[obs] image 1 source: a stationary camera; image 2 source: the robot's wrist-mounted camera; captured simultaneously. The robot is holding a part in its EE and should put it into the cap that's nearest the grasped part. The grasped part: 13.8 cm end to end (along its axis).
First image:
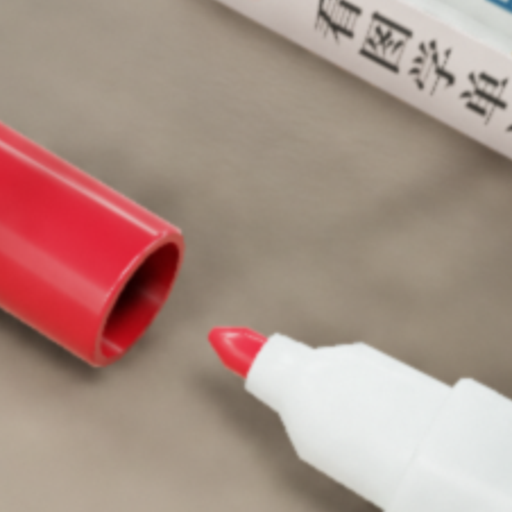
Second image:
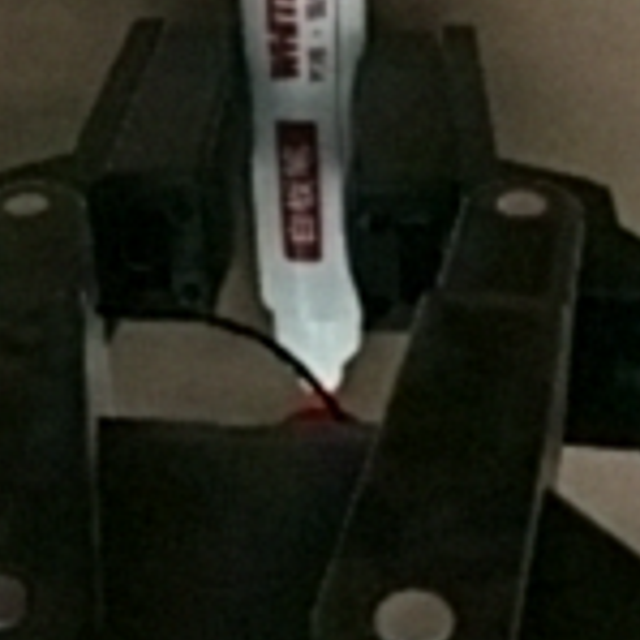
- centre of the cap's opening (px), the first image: [140, 300]
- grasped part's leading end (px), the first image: [212, 333]
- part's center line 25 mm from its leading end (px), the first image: [431, 456]
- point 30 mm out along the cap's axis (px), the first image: [388, 453]
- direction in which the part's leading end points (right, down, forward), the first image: [-0.85, -0.47, 0.22]
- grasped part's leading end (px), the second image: [321, 404]
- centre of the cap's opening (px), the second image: [320, 436]
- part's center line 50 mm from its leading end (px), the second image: [309, 151]
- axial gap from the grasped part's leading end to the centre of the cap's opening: 8.8 mm
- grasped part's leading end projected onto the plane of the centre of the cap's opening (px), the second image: [323, 443]
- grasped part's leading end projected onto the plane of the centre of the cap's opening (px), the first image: [140, 289]
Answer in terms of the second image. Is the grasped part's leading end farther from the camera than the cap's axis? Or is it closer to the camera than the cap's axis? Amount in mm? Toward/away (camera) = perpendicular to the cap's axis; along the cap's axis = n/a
closer, 2.1 mm
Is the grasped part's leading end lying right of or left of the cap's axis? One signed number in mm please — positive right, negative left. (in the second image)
0.6
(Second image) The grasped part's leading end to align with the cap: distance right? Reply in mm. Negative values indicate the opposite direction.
-0.6
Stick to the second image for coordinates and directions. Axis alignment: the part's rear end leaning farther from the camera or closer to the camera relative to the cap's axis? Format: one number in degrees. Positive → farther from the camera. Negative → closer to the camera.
-4
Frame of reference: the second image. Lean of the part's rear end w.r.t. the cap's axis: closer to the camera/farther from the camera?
closer
